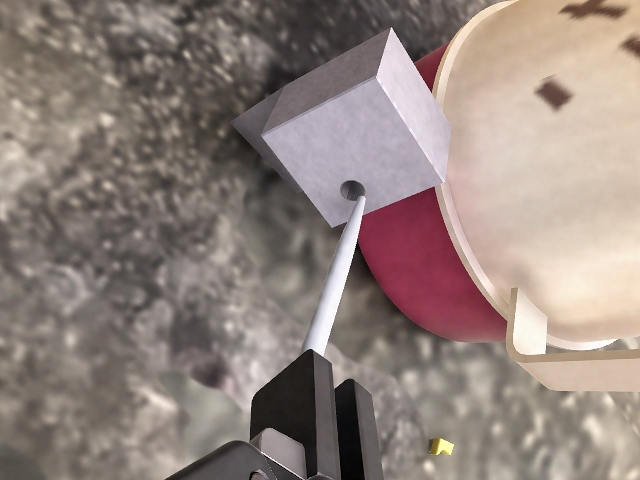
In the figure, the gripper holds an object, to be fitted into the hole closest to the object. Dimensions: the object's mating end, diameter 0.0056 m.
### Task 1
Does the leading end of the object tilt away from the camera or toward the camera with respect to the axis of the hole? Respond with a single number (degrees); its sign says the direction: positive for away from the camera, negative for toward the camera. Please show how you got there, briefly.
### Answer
Leading end at [361, 198]
50 mm back along its center line: [322, 319]
If it were straight, that would be at [333, 308]
The difference has a component of 14.9 px away from the camera
At about 2.51 px/mm, that's 14.9 / 2.51 = 5.9 mm
Its tail end leans asin(5.9 / 50) = 7° that way, so its leading end points toward the camera
Final answer: -7
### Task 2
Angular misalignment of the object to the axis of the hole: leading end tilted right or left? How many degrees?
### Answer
2° right
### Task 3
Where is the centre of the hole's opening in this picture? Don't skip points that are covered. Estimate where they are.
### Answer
[352, 190]
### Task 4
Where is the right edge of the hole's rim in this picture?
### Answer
[364, 193]
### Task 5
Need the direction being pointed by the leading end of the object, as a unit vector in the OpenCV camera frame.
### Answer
[0.26, -0.71, 0.66]
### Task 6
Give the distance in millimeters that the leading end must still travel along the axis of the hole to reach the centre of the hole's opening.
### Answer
2.9 mm
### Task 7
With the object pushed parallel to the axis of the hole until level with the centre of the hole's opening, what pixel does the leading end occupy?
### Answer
[363, 193]
